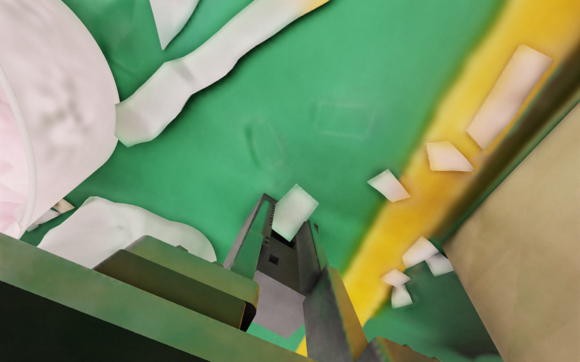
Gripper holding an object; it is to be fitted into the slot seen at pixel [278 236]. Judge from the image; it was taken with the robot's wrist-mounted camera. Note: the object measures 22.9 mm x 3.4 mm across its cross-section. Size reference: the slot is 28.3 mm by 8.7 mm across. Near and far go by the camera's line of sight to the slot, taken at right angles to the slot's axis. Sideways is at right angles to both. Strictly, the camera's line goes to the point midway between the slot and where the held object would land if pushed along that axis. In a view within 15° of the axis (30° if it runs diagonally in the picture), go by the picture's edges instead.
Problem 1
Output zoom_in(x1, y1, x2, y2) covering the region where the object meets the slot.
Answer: zoom_in(190, 150, 310, 270)
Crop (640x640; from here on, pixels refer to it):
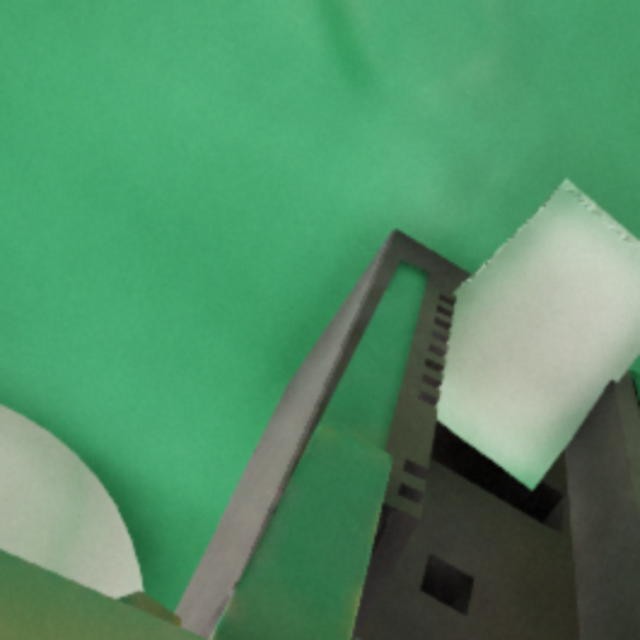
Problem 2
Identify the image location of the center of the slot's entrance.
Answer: (474, 461)
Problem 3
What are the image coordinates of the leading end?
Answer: (459, 428)
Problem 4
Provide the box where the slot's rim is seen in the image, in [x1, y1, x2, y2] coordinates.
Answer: [379, 392, 564, 532]
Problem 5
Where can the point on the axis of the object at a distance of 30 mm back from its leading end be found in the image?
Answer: (606, 262)
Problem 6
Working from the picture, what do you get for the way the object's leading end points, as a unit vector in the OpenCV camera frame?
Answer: [-0.57, 0.71, 0.42]
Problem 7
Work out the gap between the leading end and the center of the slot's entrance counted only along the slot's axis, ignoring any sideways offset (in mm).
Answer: 9.5 mm
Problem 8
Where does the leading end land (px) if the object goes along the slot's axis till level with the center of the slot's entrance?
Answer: (420, 479)
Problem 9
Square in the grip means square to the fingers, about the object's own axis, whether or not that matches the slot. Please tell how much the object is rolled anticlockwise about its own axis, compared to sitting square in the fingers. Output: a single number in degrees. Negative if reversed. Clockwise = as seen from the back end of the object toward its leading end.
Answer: -8
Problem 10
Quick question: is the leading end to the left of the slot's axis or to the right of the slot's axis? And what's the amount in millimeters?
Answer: Left, 4.0 mm
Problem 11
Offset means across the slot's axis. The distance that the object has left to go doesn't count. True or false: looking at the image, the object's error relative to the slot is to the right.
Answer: False
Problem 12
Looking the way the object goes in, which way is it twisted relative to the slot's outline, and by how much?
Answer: Clockwise, 8°
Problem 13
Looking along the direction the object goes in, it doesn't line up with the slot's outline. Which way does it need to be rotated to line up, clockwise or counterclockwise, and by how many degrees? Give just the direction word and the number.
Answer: counterclockwise 8
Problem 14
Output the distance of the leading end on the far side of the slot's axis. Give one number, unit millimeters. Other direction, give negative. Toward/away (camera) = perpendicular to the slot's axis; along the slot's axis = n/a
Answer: -10.4
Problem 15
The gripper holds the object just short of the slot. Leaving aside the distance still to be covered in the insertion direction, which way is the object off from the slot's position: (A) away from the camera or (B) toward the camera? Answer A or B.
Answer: B
